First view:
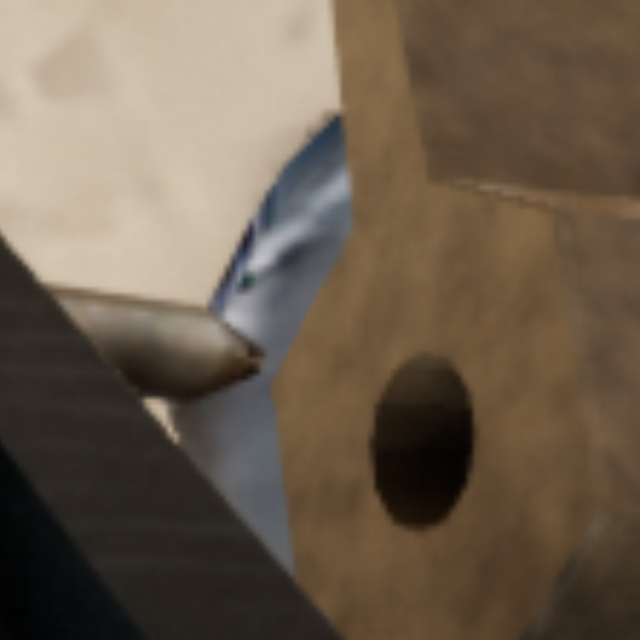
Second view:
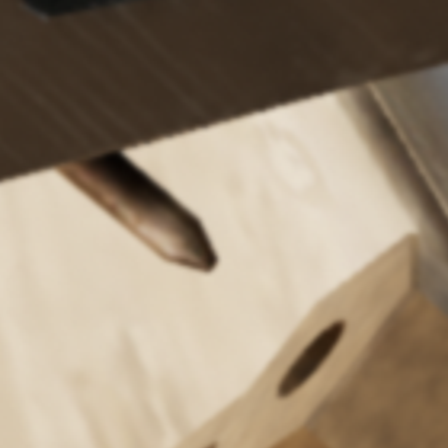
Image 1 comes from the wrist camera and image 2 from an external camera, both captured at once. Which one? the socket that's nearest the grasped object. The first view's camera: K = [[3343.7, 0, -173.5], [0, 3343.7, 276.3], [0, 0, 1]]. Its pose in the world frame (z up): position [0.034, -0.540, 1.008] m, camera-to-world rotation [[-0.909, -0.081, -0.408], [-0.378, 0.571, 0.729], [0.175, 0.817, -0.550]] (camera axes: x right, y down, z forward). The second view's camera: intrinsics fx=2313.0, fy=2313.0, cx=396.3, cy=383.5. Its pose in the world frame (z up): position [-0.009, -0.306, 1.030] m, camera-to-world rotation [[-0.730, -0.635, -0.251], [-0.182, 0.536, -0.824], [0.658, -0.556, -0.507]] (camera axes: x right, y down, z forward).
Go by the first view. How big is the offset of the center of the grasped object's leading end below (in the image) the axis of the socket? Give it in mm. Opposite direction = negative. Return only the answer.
-3

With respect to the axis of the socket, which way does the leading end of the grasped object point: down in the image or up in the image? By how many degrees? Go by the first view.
2.0° down

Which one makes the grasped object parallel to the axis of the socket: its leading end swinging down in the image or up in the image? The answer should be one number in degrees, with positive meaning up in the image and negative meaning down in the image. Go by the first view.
2.0

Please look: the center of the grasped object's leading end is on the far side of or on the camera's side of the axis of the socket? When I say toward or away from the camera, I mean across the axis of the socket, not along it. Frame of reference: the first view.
camera's side

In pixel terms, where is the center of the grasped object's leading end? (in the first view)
(256, 361)

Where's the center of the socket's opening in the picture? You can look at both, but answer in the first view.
(421, 442)

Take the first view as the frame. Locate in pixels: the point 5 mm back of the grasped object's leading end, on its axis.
(147, 347)

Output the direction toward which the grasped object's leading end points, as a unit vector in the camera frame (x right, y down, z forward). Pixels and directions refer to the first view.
[0.91, 0.12, 0.40]

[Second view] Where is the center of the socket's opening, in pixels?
(310, 359)

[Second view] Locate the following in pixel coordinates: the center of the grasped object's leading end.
(214, 266)

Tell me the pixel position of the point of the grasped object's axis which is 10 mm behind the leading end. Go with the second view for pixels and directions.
(107, 177)

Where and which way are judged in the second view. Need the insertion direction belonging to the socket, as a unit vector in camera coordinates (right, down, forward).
[0.73, 0.64, 0.25]

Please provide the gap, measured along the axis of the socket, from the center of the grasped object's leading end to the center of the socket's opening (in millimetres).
9

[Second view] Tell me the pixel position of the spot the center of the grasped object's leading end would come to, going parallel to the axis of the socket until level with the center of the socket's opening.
(307, 347)

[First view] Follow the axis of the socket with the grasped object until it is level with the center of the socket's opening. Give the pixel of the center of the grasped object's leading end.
(450, 377)
